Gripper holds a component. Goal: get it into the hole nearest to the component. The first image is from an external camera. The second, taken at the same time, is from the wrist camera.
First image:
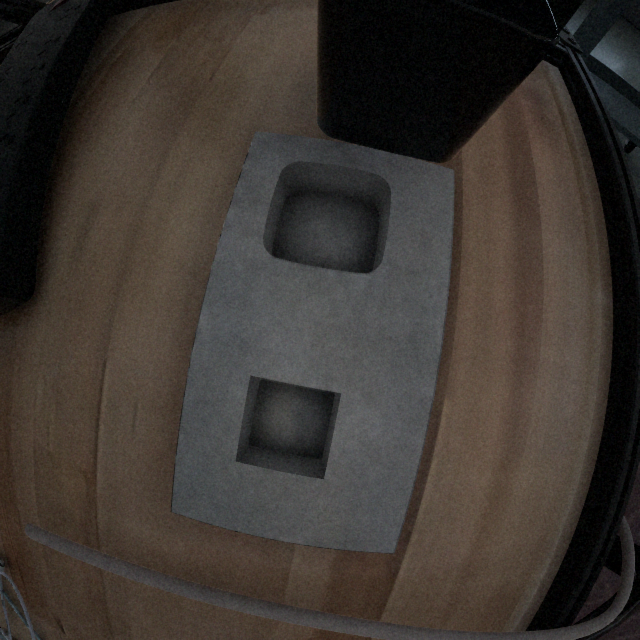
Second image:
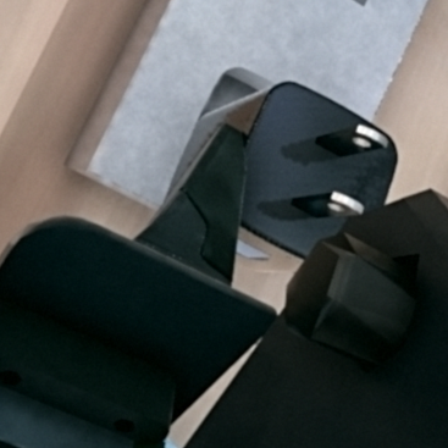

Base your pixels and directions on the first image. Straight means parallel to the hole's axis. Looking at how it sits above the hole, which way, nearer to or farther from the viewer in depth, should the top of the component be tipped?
Away from the viewer
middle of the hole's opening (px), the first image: (329, 212)
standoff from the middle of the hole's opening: 30.4 mm
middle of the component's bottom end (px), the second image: (237, 192)
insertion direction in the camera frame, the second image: [-0.34, -0.07, 0.94]
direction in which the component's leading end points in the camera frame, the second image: [-0.38, 0.08, 0.92]
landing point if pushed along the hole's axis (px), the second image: (196, 183)
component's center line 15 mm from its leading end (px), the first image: (409, 54)
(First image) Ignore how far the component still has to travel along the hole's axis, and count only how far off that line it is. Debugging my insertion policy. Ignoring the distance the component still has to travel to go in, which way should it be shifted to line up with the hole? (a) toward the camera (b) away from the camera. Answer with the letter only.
a
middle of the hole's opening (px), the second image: (254, 142)
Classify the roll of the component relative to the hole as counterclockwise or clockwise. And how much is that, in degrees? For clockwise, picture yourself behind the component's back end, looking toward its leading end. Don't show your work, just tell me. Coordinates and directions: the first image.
0 degrees
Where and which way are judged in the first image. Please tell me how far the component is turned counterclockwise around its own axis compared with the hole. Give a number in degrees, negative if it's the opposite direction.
0
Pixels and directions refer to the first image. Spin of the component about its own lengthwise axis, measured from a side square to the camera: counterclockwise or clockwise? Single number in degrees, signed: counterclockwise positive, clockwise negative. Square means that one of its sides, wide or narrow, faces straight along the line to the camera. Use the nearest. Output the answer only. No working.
9
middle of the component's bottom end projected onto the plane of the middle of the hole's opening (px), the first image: (371, 171)
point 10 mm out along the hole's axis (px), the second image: (269, 143)
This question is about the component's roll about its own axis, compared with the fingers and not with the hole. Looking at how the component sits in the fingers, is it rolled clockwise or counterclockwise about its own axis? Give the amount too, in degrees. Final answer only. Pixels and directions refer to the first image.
1 degree counterclockwise
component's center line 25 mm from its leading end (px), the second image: (286, 183)
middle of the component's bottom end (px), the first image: (392, 99)
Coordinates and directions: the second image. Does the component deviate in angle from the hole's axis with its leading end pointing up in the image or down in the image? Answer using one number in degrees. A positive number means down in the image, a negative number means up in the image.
8
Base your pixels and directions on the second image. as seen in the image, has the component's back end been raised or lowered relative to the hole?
it's been raised.
